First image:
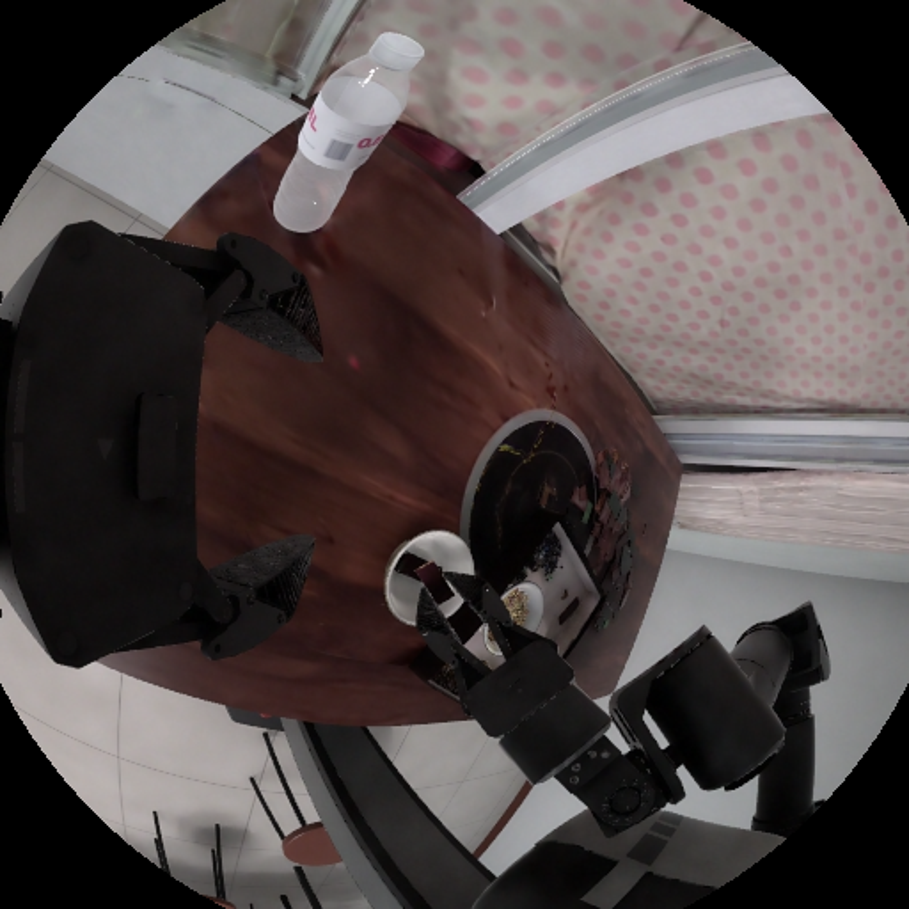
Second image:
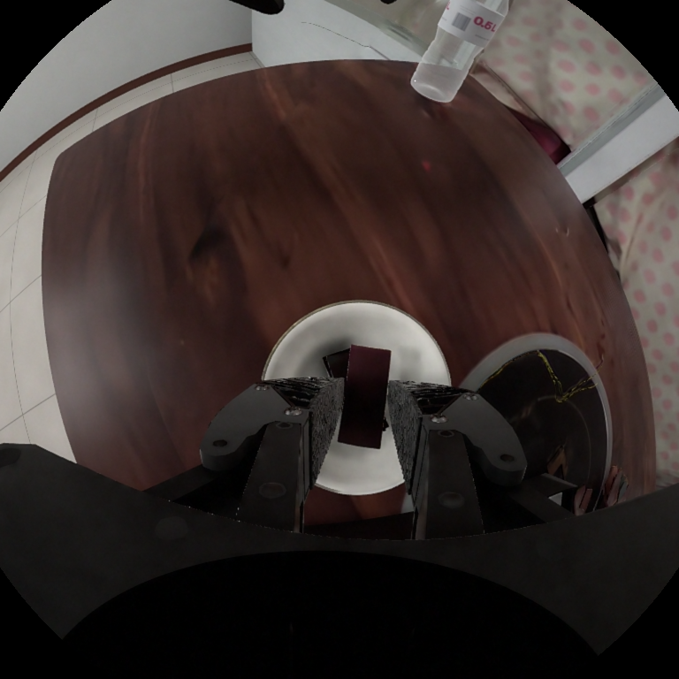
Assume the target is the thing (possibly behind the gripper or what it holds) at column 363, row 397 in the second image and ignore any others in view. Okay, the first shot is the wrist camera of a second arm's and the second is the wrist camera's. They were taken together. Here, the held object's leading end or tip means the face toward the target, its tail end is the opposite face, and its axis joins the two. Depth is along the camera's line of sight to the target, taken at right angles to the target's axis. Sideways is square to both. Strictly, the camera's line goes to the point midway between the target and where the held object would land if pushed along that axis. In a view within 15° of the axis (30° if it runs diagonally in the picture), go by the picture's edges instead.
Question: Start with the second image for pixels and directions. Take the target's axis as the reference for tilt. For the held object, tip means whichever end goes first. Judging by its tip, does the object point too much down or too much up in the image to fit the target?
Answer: down
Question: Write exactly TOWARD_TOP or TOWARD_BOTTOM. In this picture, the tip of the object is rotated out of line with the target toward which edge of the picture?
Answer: TOWARD_BOTTOM
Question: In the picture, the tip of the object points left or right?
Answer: right
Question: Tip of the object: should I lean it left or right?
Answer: Left.
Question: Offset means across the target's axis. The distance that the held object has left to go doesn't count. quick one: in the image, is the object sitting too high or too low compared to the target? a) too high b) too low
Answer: a
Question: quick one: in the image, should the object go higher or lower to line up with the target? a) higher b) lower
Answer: b
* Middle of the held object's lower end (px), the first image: (435, 583)
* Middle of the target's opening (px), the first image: (432, 580)
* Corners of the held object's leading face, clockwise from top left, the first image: (414, 570), (433, 558), (454, 594), (437, 605)
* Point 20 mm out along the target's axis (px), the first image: (442, 586)
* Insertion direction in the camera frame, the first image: [-0.57, -0.03, 0.82]
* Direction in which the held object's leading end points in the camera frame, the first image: [-0.36, -0.11, 0.93]
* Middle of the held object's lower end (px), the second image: (365, 396)
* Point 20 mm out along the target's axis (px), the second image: (373, 399)
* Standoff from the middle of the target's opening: 8.0 mm
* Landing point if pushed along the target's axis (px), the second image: (361, 396)
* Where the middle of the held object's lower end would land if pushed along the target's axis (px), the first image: (431, 580)
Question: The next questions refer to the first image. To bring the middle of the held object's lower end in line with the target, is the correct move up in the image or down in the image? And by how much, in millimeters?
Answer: Up, 0.7 mm
